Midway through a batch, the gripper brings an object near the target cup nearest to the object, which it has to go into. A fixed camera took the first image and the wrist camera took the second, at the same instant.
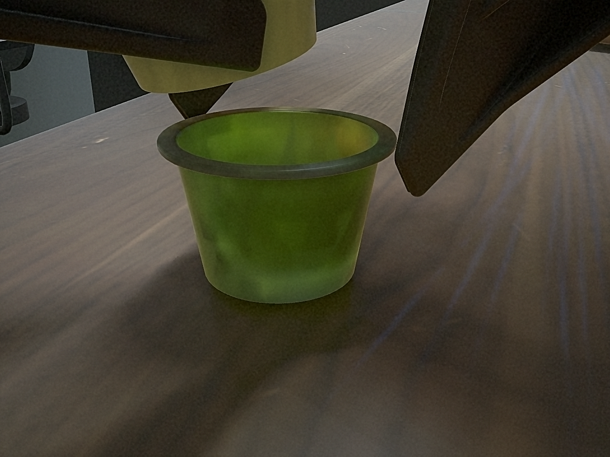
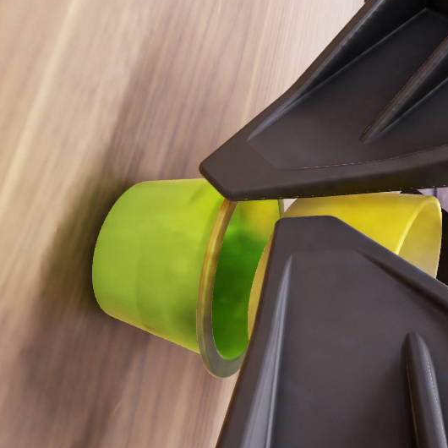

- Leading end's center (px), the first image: [228, 60]
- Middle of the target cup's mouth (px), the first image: [277, 133]
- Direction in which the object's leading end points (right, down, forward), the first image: [0.22, 0.86, 0.47]
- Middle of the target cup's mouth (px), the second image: [252, 266]
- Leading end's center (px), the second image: [299, 272]
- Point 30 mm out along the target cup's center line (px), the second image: [359, 284]
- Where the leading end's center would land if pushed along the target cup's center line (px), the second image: [237, 262]
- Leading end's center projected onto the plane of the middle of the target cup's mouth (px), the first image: [231, 128]

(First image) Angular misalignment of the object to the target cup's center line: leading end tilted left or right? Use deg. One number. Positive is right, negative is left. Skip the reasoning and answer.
13

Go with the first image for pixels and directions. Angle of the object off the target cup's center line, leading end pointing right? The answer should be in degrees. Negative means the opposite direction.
13

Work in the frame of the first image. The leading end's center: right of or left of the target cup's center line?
Left

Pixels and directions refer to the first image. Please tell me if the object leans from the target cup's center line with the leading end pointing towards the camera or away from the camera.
Away

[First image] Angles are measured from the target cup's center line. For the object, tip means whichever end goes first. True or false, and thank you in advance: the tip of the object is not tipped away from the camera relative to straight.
False

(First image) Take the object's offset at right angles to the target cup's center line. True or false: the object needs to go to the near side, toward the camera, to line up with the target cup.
True
